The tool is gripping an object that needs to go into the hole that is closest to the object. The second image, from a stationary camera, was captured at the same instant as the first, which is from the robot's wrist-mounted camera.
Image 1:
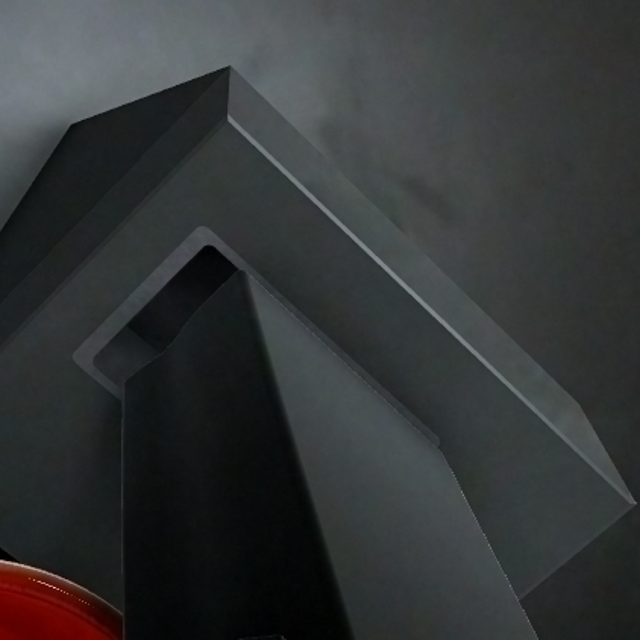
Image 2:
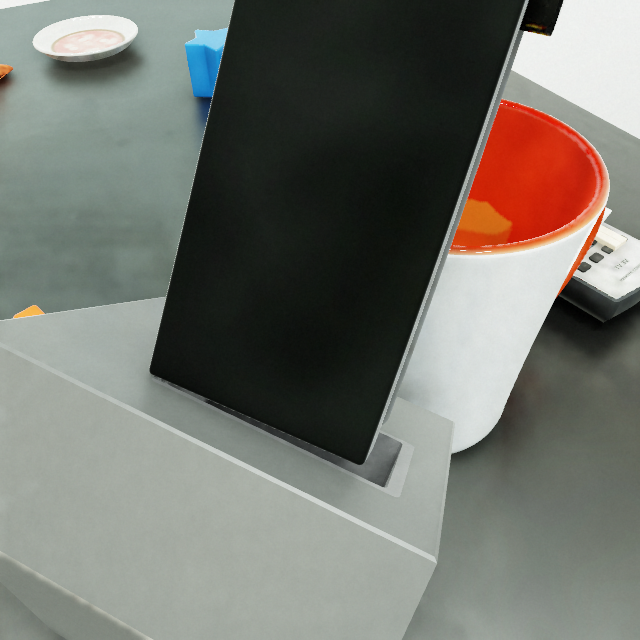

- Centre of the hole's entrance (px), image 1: (260, 400)
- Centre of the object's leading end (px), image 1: (287, 418)
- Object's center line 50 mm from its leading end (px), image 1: (331, 580)
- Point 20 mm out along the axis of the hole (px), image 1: (261, 456)
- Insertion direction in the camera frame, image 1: [-0.05, -0.37, 0.93]
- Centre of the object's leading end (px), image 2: (273, 400)
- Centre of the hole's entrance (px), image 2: (292, 415)
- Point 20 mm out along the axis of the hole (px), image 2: (322, 337)
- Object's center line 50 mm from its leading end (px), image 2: (336, 190)
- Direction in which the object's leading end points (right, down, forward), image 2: [-0.29, 0.92, 0.26]
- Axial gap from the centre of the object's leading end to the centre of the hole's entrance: 1.9 mm
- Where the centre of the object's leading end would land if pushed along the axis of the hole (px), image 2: (270, 407)
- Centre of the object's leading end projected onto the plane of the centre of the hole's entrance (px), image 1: (286, 413)

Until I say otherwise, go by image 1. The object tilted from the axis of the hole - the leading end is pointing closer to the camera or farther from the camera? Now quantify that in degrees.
Farther, 1°

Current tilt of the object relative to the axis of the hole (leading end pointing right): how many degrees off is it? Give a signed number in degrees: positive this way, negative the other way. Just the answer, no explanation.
-5

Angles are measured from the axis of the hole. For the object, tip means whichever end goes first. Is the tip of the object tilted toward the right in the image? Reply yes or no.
no

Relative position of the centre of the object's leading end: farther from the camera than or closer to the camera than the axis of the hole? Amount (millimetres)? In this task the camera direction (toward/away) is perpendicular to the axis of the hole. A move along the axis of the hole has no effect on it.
Farther, 2.8 mm

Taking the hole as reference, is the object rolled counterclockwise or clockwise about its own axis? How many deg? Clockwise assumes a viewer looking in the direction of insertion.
Clockwise, 1°

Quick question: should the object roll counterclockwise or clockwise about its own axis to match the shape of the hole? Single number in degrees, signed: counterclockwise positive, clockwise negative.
+1

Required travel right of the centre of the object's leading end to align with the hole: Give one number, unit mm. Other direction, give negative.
-4.5

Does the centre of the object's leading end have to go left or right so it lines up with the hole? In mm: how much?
Left, 4.5 mm

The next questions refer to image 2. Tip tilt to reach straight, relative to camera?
4° toward the camera.

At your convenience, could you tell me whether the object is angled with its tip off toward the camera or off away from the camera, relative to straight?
Away

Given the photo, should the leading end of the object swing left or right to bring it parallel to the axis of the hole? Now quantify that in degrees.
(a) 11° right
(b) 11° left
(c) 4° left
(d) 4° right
c
